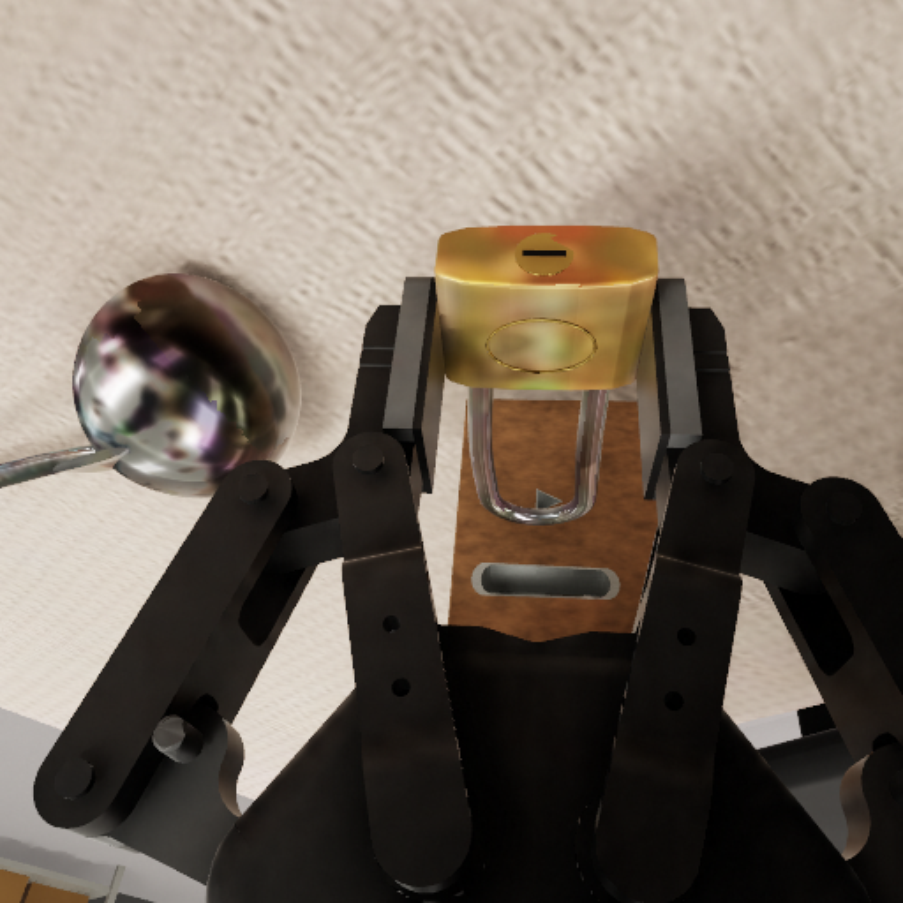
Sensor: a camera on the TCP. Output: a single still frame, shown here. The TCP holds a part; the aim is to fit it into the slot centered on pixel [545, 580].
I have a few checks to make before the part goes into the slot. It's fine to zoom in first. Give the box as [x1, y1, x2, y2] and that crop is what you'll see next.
[270, 170, 790, 690]
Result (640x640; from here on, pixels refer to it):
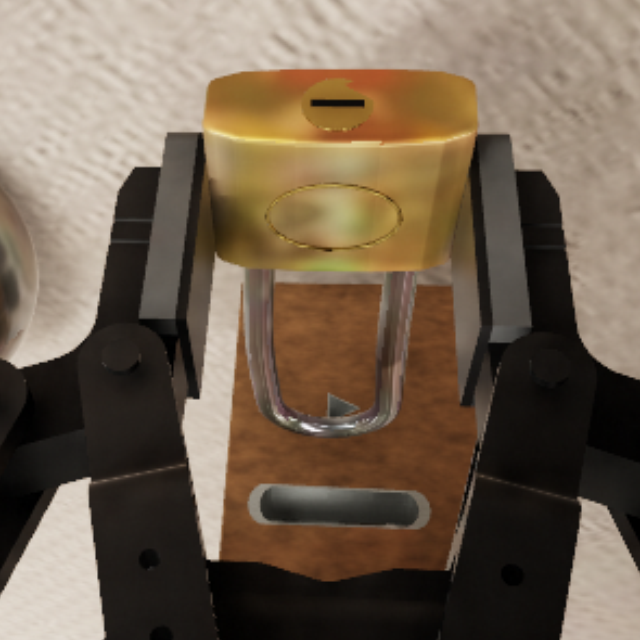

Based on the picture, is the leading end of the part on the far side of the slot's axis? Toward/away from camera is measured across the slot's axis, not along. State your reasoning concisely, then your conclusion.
Leading end at [328, 433], slot at [338, 506]
Gap along the axis ≈ 12.3 mm
Pushed straight in, it lands at [327, 465]
Its miss has a component of 39.9 px to the far side
Scale that way ≈ 3.65 px/mm
Offset = 39.9 / 3.65 = 10.9 mm
Answer: Yes

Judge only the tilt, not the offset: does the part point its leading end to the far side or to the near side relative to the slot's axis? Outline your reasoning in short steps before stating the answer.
If it were straight, the part would be seen about 37° from end-on
It's seen about 28° from end-on
Its back end leans 37 - 28 = 9° to the near side, so its leading end points to the far side
Answer: Far side

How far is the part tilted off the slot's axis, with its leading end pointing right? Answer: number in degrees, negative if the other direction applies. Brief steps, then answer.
Leading end at [328, 433]
50 mm back along its center line: [333, 306]
If it were straight, that would be at [335, 274]
The difference has a component of 0.6 px left
At about 5.41 px/mm, that's 0.6 / 5.41 = 0.1 mm
Its back end leans asin(0.1 / 50) = 0° that way
Answer: 0
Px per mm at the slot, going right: 4.5
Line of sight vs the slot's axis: 33 deg
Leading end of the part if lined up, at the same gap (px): [340, 475]
